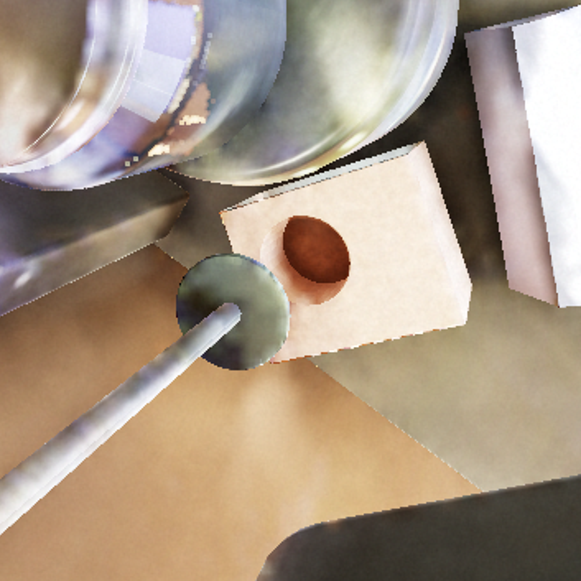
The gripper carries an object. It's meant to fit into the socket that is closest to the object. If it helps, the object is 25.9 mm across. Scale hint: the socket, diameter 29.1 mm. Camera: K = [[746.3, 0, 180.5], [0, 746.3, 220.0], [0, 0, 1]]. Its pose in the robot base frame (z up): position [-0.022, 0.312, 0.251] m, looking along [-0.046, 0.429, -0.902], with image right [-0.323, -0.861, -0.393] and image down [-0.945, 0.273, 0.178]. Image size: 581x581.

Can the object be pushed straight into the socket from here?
Not yet. Shift the object 3.6 mm to the left and 7.7 mm toward the bottom of the picture. Then slide it straight in.

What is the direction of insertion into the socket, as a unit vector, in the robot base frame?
[0.00, 0.00, -1.00]

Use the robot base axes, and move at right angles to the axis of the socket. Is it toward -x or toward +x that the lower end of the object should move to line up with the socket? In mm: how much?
-x, 5.9 mm

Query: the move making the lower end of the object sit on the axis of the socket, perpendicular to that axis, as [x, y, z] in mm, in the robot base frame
[-5.9, 6.1, 0.0]
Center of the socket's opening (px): (304, 261)
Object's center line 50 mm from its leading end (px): (126, 399)
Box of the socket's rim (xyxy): [260, 215, 350, 305]
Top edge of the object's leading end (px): (234, 252)
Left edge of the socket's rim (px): (259, 256)
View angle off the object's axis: 26°
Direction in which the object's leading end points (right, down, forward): [0.40, -0.17, 0.90]
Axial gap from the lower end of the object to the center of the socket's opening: 79.1 mm
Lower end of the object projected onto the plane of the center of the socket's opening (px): (316, 238)
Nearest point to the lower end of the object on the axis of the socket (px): (216, 342)
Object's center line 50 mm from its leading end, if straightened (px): (128, 402)
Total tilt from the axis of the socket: 1°
